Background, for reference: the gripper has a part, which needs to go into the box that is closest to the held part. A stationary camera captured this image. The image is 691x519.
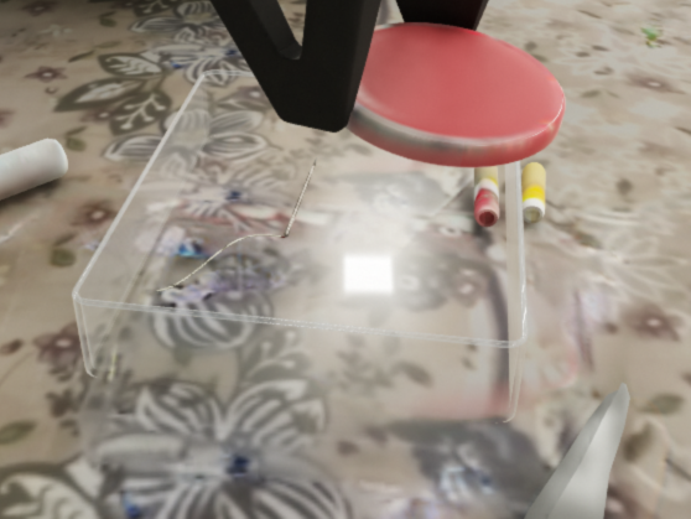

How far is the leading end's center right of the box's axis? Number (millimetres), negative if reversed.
22
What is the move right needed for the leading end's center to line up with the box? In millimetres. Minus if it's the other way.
-22
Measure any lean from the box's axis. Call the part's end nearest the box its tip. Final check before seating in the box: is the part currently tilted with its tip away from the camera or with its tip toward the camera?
It is tilted with its tip 4° away from the camera.
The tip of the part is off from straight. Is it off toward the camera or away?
away
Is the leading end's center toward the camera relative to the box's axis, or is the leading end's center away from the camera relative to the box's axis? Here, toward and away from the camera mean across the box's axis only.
Toward
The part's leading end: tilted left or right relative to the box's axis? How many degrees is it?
Left, 6°
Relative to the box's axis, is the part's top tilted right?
Yes
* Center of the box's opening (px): (329, 177)
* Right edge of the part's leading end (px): (558, 116)
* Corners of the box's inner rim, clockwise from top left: (205, 70), (513, 89), (523, 344), (71, 298)
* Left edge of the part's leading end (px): (319, 85)
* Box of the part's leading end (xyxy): [319, 43, 559, 171]
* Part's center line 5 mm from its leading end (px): (443, 78)
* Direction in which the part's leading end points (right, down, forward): [-0.09, 0.78, 0.62]
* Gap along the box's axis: 26 mm
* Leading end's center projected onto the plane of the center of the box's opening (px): (430, 211)
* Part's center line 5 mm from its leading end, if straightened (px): (440, 77)
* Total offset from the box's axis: 26 mm
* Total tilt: 7°
